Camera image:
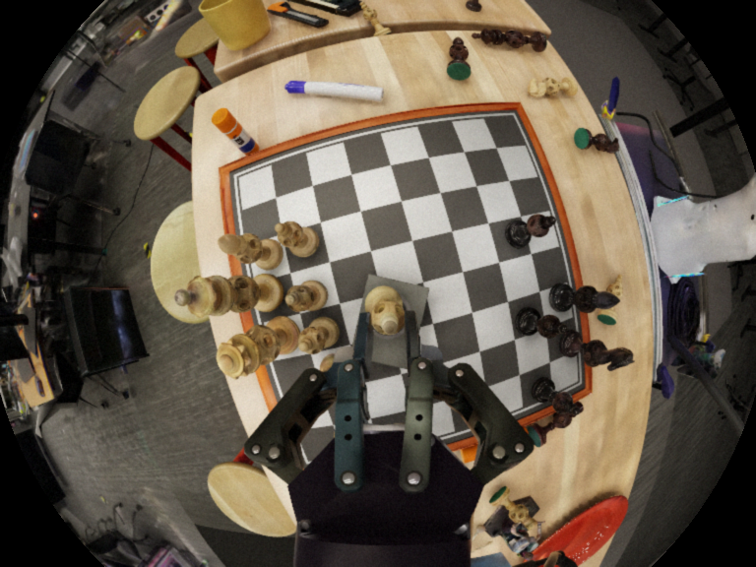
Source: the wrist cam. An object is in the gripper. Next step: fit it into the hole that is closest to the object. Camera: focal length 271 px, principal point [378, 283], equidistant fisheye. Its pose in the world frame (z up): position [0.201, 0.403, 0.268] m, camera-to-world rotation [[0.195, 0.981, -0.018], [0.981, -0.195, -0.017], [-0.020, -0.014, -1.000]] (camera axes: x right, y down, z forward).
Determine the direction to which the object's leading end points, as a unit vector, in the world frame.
[-0.14, -0.04, -0.99]
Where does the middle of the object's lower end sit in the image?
[383, 304]
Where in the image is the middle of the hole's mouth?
[388, 315]
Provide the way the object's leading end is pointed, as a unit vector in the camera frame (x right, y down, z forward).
[-0.05, -0.12, 0.99]
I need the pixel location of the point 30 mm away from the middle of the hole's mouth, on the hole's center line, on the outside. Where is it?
[388, 320]
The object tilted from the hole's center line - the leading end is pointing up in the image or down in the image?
Up
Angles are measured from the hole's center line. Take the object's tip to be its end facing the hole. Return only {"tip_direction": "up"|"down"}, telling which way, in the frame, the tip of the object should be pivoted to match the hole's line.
{"tip_direction": "down"}
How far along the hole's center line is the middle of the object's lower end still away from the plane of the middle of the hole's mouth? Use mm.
Unclear when looking along the axis: probably 0 to 20 mm. A look from the side would help.
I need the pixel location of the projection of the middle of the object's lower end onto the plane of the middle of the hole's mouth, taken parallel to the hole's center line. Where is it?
[383, 303]
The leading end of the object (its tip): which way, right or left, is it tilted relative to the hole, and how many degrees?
Left, 4°
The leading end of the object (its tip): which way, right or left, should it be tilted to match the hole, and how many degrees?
Right, 4°
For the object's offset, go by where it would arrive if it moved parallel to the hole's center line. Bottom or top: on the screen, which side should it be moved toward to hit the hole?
bottom
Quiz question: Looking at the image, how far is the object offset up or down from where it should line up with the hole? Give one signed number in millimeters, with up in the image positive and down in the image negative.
+10 mm
